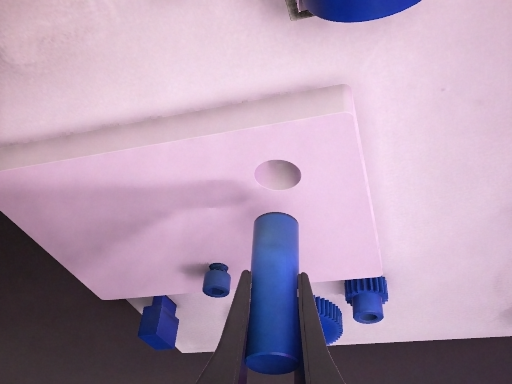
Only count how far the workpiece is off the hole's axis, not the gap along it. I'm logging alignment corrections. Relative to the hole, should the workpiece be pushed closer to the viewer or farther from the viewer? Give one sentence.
It should be pushed closer to the viewer.
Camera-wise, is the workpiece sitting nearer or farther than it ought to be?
farther
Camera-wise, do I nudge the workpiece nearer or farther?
nearer
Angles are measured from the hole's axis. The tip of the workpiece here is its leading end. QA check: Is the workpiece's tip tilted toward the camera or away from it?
The tip is tilted 2° away from the camera.
